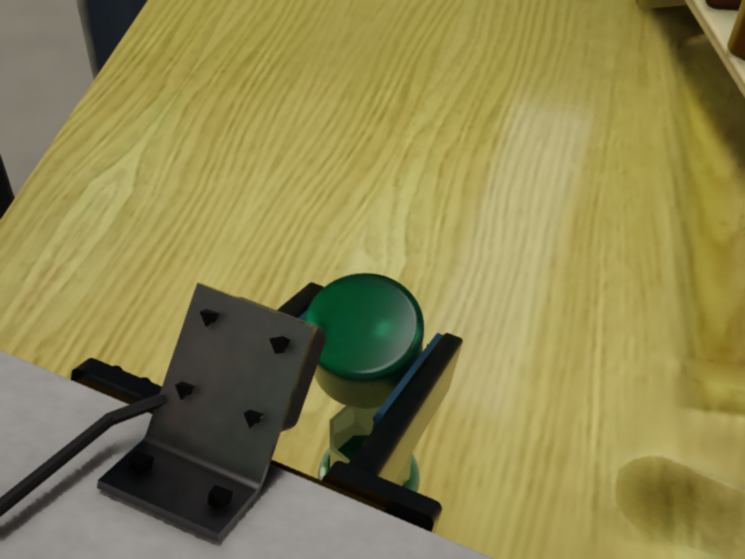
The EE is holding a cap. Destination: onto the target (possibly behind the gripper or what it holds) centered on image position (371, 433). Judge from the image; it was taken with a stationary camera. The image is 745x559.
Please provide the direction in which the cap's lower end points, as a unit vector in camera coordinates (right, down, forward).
[0.04, 0.50, 0.87]
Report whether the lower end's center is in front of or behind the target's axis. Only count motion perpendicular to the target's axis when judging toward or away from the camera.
behind
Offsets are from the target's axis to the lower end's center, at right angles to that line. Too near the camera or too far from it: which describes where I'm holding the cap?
Too far from it.
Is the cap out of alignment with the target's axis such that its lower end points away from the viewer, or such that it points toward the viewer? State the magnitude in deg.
11° away
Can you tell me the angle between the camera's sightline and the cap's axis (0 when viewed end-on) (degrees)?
26
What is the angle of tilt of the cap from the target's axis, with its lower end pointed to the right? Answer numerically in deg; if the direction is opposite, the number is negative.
3
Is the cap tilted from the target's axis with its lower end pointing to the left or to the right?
right
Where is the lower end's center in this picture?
[366, 357]
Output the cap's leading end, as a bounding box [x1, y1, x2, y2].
[311, 308, 422, 409]
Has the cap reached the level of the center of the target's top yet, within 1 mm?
no
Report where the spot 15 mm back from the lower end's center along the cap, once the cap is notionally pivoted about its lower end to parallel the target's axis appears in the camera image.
[367, 327]
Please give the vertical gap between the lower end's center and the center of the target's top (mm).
32.9
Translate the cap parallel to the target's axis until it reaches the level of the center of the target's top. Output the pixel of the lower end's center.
[364, 417]
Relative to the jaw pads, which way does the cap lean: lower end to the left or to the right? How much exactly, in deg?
0°
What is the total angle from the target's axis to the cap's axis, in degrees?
12
